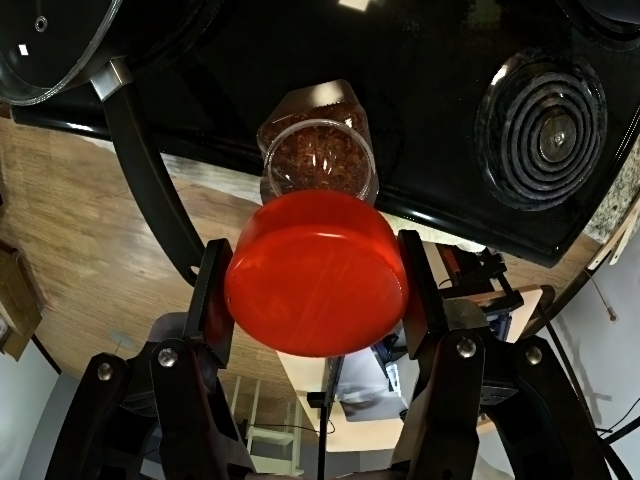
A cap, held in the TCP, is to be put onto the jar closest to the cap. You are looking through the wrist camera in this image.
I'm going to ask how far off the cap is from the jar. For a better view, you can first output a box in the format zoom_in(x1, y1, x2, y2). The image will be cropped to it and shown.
zoom_in(200, 0, 530, 330)
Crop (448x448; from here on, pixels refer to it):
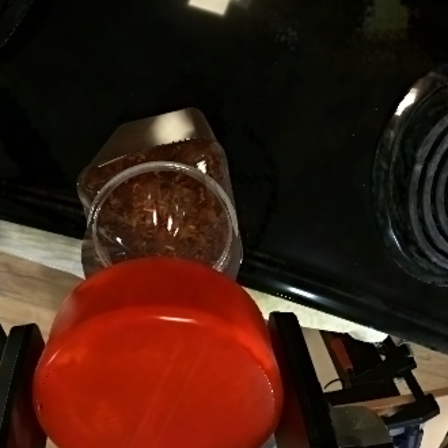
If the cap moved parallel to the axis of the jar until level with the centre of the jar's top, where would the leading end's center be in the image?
[162, 285]
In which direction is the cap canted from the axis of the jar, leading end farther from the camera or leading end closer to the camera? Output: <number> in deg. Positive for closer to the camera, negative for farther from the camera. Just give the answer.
-2.4
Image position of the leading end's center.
[158, 356]
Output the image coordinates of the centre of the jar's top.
[160, 262]
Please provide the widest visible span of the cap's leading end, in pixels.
218 px
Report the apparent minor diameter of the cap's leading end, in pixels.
171 px
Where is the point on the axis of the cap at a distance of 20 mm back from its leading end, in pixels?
[156, 414]
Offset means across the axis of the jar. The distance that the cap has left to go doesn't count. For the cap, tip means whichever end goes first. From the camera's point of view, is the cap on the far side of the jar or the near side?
The far side
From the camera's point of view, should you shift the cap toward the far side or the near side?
The near side
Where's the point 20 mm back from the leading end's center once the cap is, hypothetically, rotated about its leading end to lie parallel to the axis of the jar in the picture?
[155, 416]
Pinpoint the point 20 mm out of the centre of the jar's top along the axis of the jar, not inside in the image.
[157, 297]
